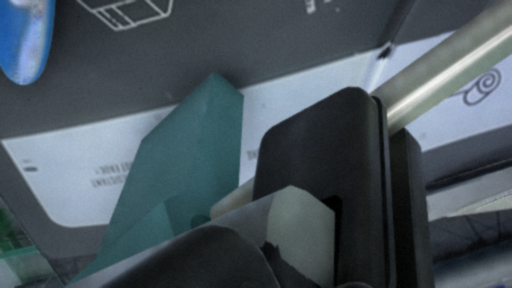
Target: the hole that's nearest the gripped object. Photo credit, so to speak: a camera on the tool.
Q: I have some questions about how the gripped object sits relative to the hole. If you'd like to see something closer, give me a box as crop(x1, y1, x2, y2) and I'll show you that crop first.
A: crop(140, 188, 240, 288)
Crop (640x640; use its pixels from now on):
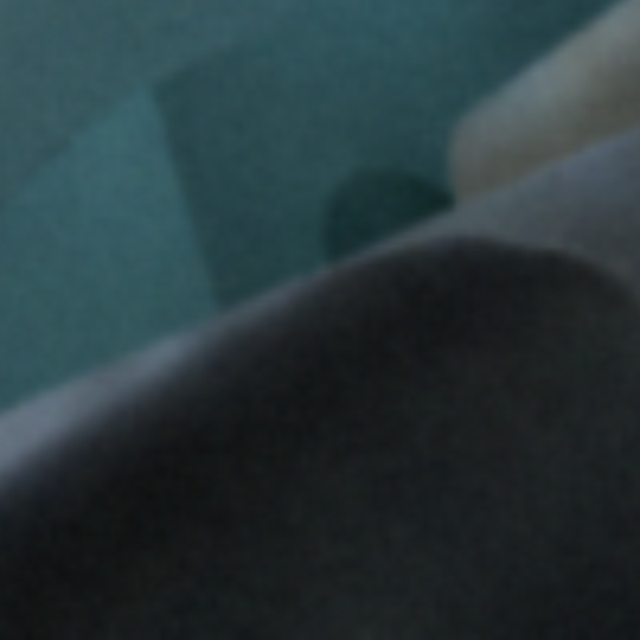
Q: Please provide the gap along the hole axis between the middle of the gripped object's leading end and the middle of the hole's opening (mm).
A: 3 mm
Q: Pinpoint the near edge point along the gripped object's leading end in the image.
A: (473, 278)
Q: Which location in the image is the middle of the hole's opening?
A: (445, 303)
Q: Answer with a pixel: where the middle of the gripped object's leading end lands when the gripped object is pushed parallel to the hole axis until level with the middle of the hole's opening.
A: (449, 297)
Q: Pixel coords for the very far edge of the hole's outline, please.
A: (510, 251)
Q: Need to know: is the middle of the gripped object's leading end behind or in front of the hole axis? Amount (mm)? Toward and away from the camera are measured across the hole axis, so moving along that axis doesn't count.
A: 0 mm
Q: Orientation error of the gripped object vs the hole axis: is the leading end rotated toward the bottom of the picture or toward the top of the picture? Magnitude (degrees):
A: up, 3°
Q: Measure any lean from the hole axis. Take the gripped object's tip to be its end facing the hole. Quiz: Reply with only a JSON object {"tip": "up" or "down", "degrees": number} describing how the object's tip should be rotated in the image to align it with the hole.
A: {"tip": "down", "degrees": 3}
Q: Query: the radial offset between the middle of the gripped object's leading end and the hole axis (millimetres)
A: 0 mm
